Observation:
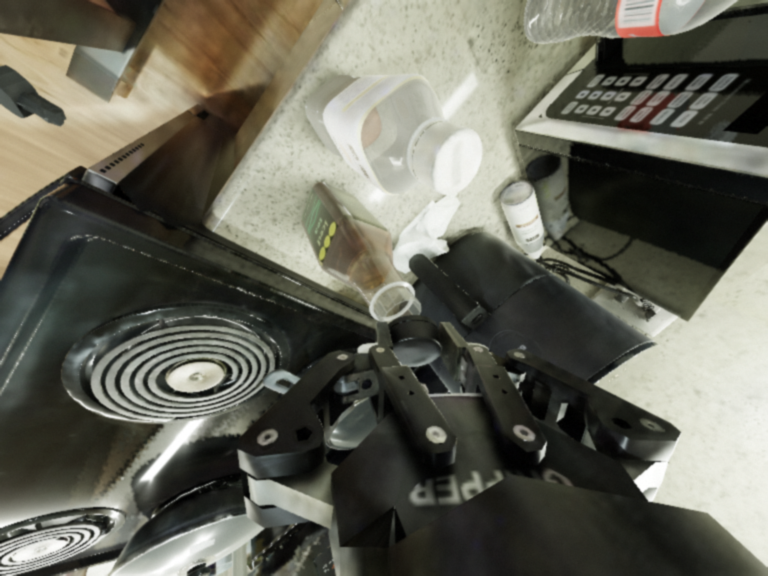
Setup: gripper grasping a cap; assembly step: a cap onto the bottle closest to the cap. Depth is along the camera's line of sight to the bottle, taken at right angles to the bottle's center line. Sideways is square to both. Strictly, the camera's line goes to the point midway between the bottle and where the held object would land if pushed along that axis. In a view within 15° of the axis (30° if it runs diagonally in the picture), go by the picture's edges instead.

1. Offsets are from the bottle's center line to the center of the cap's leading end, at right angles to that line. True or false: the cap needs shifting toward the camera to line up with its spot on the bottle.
True
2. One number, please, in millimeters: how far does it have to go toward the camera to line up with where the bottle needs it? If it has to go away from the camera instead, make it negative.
+2.1 mm
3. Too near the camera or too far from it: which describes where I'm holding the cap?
Too far from it.
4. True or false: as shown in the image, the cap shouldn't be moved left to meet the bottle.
True
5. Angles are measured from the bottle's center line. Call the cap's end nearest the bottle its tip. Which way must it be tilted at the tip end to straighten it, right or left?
left
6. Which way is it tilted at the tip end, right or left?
right
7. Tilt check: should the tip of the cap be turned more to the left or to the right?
left
